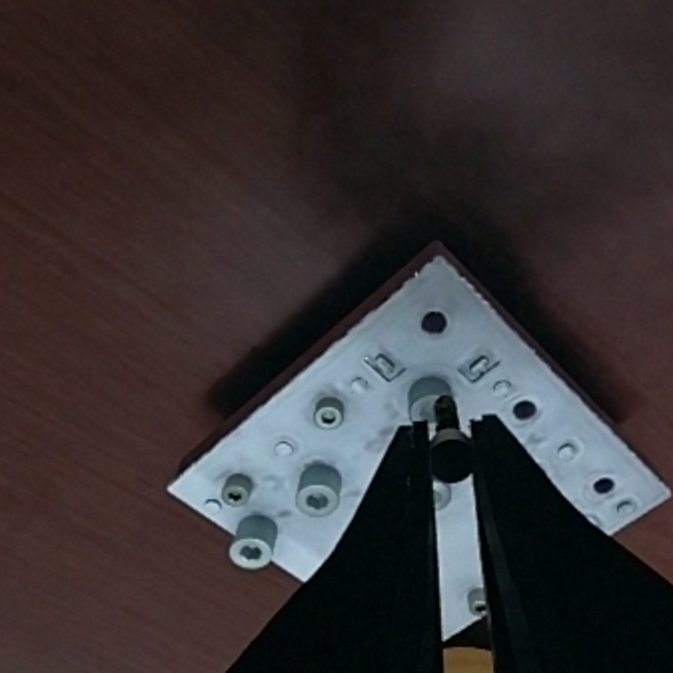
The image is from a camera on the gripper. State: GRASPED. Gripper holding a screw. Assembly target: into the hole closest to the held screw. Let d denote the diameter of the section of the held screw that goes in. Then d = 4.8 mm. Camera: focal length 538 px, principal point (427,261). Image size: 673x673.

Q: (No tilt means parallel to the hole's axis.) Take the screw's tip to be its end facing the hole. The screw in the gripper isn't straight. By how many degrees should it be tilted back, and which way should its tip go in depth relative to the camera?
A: 14.0°, tip toward the camera
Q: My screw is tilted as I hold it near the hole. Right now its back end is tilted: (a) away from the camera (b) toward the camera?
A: b
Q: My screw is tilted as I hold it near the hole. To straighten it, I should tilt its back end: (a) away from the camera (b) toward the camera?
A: a
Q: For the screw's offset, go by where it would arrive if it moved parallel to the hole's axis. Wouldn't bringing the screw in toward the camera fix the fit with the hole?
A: Yes
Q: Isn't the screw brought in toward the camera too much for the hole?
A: No
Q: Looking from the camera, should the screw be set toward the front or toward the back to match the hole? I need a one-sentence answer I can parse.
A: It should be set toward the front.
